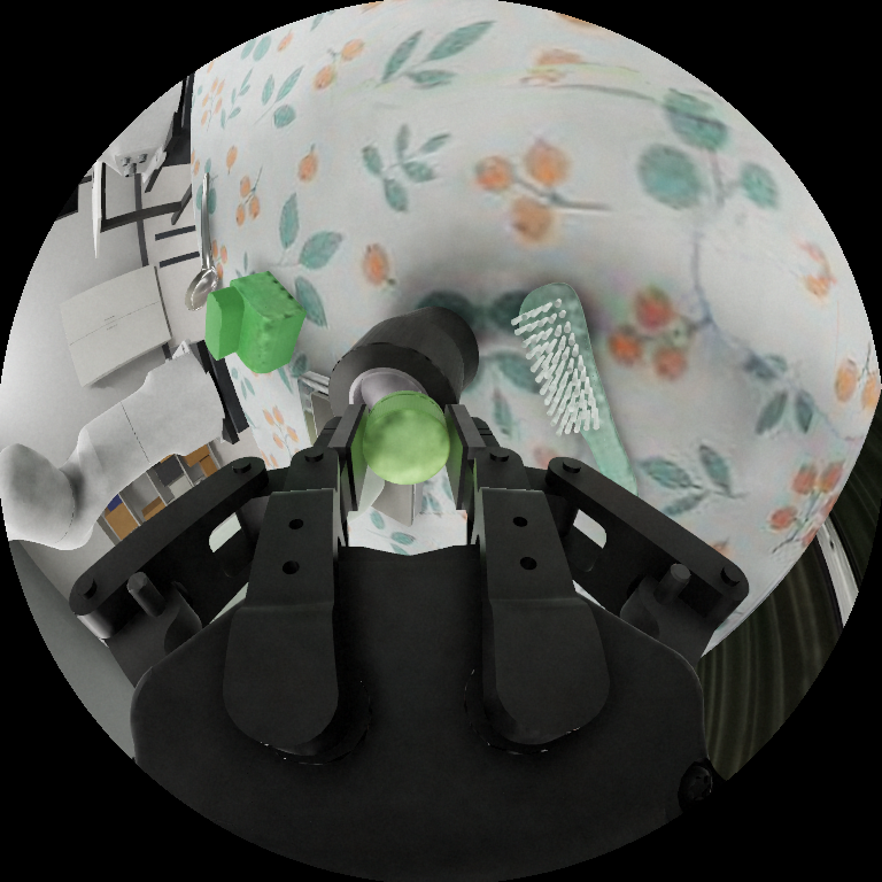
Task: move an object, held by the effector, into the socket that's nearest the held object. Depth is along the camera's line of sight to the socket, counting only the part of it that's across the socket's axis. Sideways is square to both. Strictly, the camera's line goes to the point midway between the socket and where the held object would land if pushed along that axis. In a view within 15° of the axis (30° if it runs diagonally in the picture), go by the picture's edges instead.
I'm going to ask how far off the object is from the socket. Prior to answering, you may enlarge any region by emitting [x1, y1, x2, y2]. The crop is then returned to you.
[280, 310, 510, 540]
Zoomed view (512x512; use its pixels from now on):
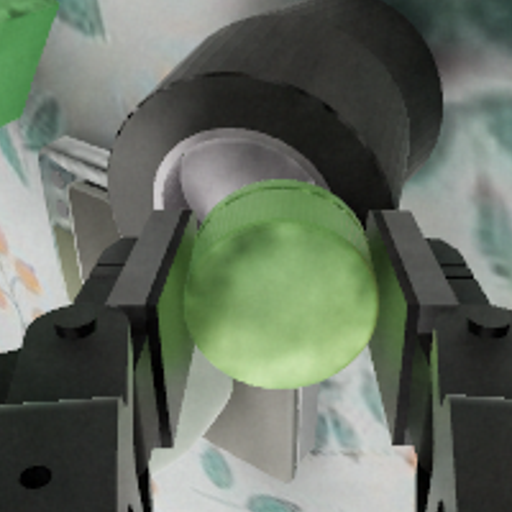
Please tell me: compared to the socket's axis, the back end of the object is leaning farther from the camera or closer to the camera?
closer
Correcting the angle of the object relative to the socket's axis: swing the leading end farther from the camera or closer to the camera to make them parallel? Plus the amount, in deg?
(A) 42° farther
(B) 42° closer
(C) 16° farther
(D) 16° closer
D
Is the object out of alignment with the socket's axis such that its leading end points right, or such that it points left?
left
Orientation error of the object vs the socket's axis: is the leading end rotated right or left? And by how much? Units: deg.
left, 9°
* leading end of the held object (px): (280, 262)
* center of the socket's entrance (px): (242, 215)
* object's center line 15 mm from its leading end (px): (281, 306)
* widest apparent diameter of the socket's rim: 172 px
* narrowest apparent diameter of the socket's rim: 138 px
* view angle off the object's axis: 26°
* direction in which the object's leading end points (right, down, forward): [-0.11, -0.48, 0.87]
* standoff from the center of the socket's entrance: 13 mm
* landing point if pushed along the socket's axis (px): (297, 221)
